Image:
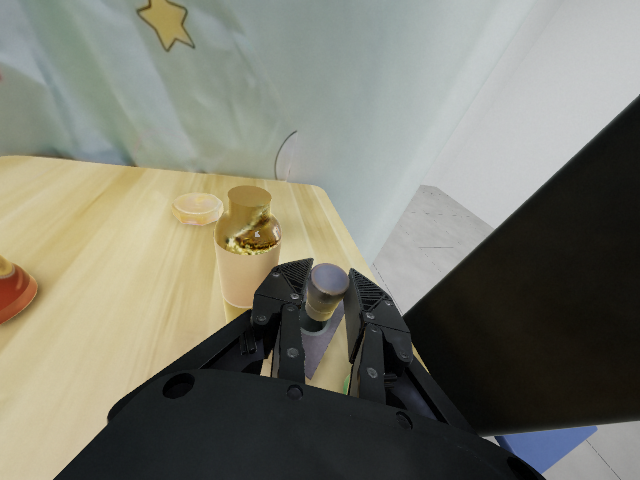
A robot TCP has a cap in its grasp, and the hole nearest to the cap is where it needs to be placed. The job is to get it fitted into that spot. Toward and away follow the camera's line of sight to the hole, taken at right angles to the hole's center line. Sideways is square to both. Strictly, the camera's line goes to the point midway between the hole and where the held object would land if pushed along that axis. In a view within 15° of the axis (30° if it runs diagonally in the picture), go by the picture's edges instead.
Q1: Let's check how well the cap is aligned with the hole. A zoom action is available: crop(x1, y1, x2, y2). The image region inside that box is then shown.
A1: crop(260, 260, 360, 360)
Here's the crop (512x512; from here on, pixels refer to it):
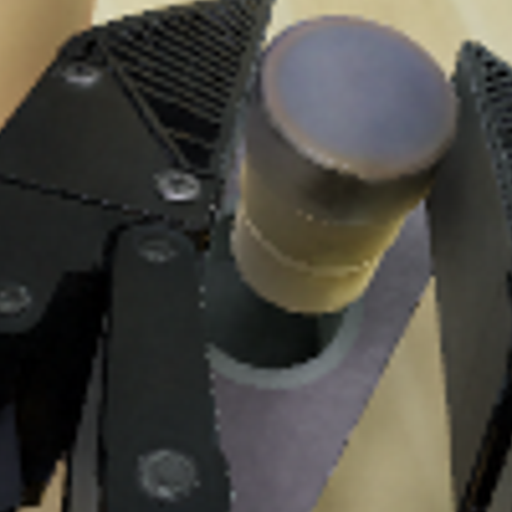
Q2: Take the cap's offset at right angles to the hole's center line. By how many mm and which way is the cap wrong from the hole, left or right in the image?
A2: 3.3 mm right
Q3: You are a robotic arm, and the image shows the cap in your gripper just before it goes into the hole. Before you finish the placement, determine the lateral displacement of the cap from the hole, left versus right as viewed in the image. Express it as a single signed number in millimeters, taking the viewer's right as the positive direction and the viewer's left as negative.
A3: +3.3 mm
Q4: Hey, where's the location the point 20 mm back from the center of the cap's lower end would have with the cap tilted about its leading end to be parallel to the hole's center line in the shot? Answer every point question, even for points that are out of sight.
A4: (331, 186)
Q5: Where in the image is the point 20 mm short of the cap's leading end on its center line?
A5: (325, 181)
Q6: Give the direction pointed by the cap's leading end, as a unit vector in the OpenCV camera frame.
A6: [-0.19, 0.77, 0.61]
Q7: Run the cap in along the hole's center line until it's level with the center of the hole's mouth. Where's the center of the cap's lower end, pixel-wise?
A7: (283, 289)
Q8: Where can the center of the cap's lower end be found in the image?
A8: (303, 246)
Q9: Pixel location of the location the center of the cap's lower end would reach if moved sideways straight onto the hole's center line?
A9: (286, 240)
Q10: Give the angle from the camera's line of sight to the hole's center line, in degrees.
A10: 30
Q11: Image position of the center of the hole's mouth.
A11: (266, 284)
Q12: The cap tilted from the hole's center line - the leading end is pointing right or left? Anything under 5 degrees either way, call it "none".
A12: none
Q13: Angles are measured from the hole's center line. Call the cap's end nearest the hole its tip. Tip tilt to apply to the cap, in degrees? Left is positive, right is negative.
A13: +4°
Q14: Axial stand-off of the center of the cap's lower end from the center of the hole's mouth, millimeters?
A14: 16.7 mm
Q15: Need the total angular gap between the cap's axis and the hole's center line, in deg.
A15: 4
